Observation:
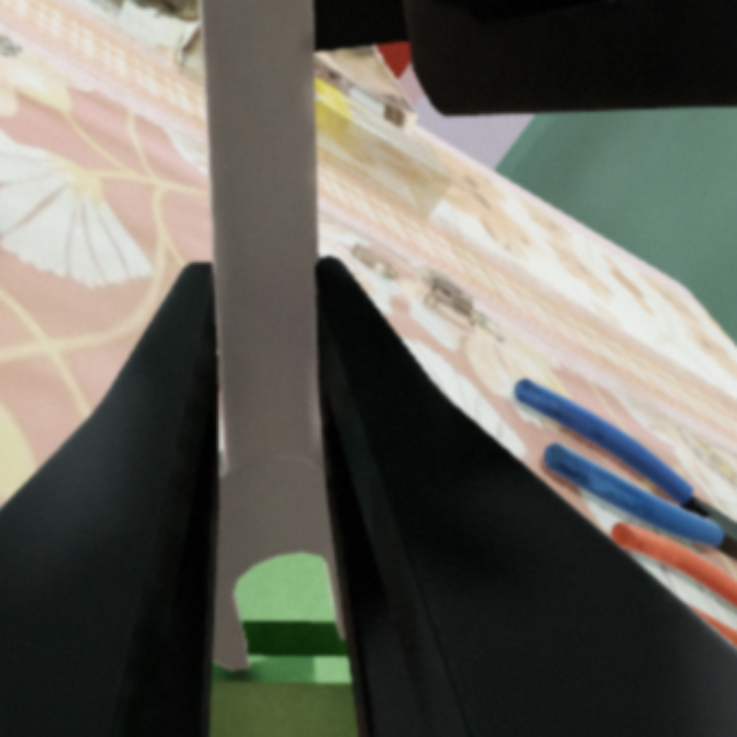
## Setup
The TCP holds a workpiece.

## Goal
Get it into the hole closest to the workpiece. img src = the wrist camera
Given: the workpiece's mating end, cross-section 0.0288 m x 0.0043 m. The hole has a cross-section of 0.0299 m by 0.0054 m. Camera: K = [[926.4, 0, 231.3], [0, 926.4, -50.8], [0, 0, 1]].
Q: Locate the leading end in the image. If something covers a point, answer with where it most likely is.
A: (280, 646)

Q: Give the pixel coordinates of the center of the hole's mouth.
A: (350, 639)

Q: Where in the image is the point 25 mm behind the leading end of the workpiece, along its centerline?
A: (271, 487)

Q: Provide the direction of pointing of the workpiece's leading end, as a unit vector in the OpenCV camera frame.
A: [0.05, 0.97, 0.24]

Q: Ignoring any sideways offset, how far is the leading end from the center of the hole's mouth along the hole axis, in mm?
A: 2 mm

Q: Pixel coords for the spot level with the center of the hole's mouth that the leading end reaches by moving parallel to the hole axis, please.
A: (279, 660)

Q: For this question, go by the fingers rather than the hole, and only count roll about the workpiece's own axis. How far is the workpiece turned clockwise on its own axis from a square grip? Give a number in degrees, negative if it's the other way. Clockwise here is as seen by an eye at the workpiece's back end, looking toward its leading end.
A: -10

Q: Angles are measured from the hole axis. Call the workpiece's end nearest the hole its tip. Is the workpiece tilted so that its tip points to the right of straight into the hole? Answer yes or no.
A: yes

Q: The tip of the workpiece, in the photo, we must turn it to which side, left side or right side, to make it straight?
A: left

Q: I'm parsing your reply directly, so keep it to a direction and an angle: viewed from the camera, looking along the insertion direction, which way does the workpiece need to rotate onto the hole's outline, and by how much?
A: clockwise 10°

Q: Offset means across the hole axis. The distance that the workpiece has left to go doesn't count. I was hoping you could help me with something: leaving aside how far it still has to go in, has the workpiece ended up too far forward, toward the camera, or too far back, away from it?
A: forward

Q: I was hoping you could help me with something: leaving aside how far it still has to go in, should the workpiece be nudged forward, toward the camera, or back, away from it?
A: back

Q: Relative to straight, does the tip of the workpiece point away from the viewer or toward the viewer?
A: away

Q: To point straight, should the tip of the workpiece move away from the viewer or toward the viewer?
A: toward
